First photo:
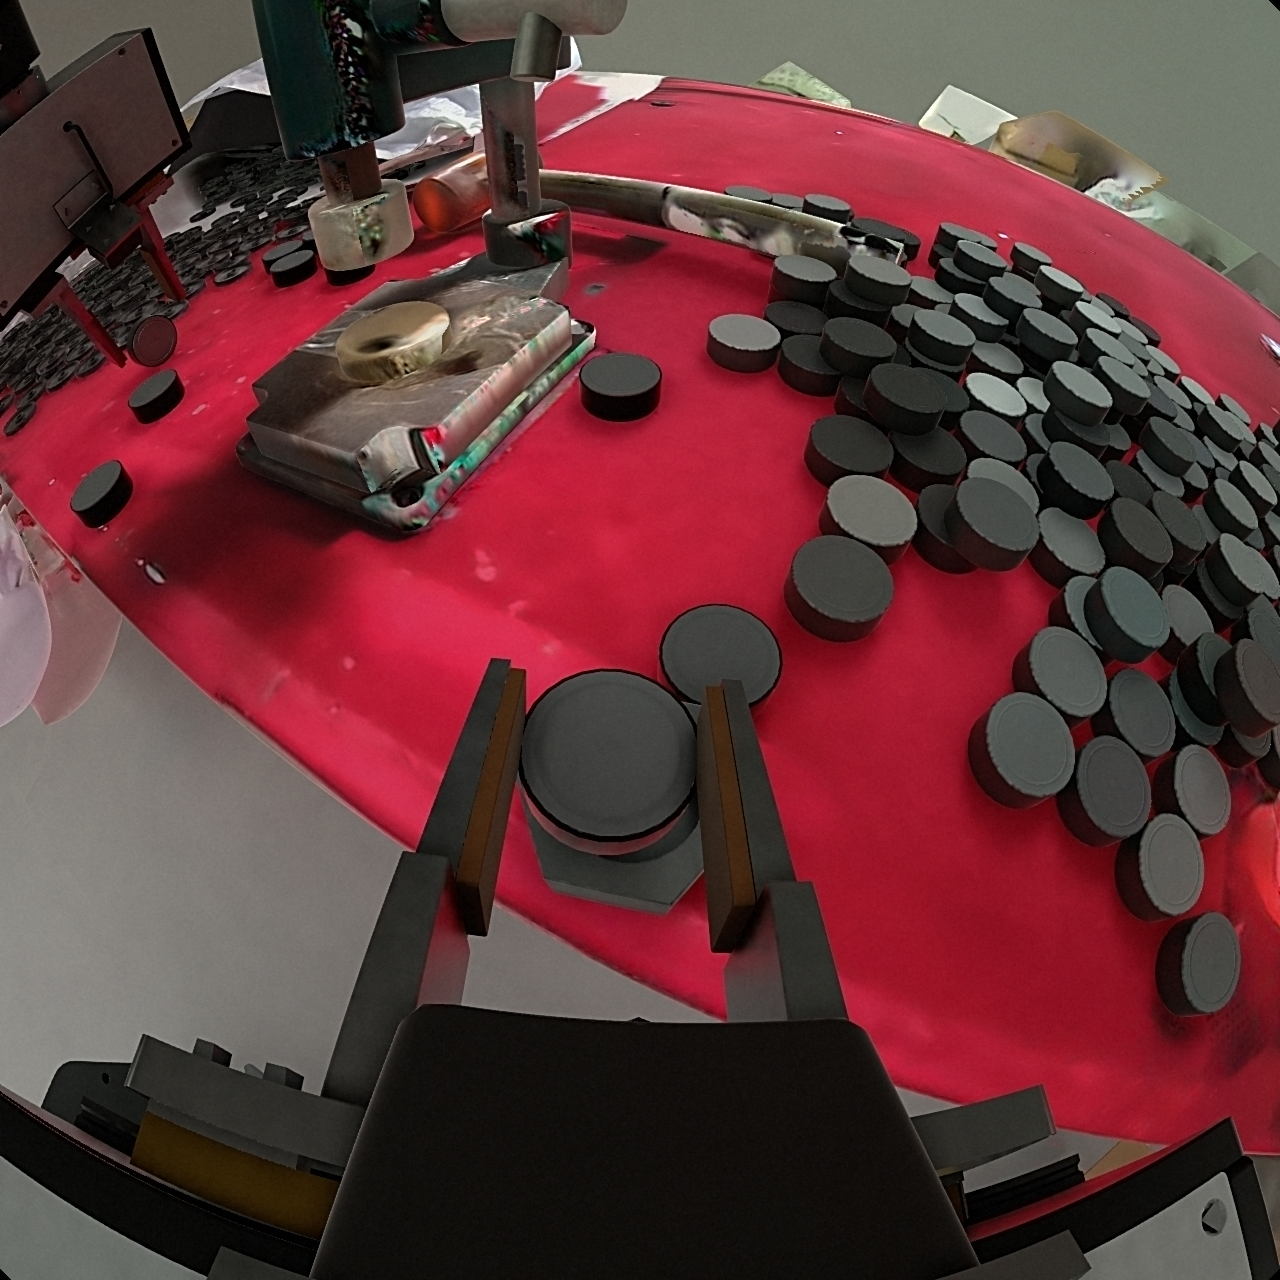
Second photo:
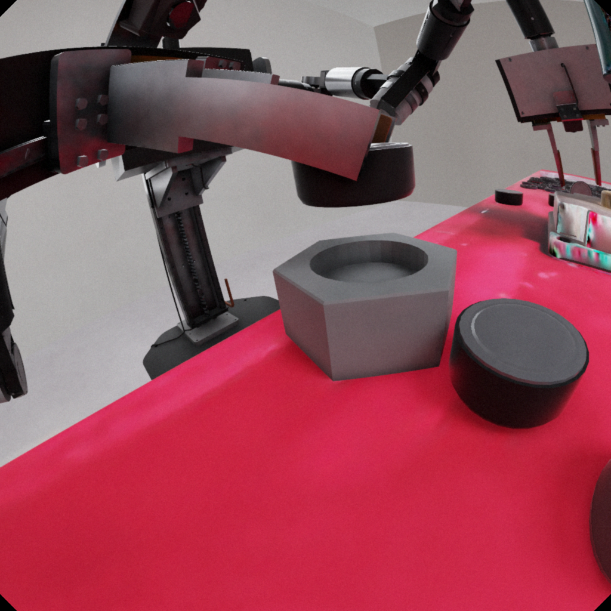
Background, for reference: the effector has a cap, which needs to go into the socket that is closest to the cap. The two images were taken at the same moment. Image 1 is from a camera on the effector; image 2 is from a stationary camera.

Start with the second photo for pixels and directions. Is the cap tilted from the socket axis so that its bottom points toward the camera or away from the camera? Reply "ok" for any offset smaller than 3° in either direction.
away

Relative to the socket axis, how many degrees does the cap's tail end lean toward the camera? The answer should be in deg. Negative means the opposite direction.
4

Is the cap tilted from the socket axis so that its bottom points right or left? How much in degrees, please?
right, 1°

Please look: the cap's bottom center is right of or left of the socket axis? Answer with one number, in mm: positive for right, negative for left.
-2

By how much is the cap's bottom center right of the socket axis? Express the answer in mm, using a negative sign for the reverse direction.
-2

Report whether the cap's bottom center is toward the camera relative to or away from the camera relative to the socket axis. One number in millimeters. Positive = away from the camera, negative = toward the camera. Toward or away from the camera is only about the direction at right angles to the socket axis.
5

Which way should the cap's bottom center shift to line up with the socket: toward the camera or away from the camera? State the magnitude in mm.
toward, 5 mm
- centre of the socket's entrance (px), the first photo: (630, 788)
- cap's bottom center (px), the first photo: (606, 774)
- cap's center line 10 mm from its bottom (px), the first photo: (609, 757)
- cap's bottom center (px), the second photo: (356, 193)
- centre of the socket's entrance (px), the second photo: (368, 257)
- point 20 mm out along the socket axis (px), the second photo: (363, 190)
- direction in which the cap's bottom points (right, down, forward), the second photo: [0.17, 0.83, 0.53]
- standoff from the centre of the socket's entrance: 19 mm
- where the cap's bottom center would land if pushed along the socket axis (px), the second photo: (362, 252)
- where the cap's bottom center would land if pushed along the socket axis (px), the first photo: (608, 799)

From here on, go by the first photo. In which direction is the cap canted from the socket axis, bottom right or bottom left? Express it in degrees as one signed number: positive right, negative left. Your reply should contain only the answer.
-4

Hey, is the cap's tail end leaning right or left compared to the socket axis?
right
